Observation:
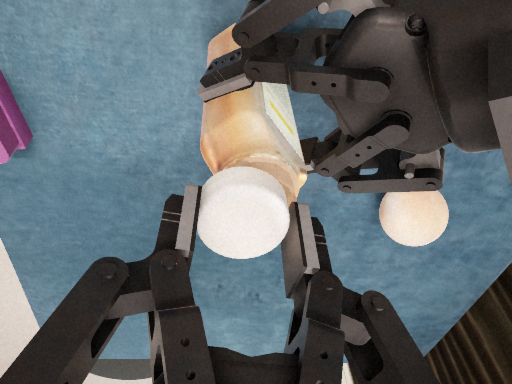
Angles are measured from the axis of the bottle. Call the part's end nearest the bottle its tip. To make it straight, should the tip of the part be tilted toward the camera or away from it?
The tip should be tilted 8.1° toward the camera.
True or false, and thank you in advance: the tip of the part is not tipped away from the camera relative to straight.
False
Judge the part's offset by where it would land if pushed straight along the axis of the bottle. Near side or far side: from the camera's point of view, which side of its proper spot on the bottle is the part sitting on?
Near side
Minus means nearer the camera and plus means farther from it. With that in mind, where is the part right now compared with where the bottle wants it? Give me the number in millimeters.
-5.3 mm
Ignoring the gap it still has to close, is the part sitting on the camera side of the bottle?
Yes
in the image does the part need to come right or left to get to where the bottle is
right
